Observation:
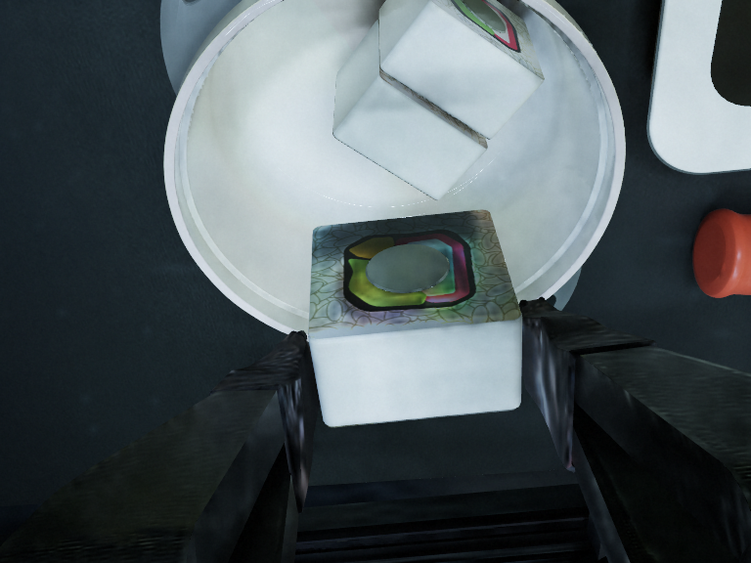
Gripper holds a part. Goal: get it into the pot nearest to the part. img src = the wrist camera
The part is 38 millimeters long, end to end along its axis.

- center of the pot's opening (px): (395, 191)
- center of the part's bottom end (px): (404, 259)
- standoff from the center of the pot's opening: 37 mm
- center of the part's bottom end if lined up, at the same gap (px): (405, 284)
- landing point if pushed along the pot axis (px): (395, 168)
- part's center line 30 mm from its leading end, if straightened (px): (414, 358)
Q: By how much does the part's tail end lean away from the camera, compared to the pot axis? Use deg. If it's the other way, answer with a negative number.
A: -5
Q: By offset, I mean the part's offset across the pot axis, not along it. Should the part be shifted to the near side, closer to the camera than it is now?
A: No
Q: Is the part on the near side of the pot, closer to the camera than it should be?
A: Yes
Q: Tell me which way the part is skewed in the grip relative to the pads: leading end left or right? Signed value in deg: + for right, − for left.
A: 0
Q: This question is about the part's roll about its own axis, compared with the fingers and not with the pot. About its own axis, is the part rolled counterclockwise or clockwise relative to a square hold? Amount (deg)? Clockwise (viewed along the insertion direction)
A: 0°
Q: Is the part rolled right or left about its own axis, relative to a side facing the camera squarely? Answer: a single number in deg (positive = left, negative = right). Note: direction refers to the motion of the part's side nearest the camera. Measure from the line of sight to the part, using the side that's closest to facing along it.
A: -2
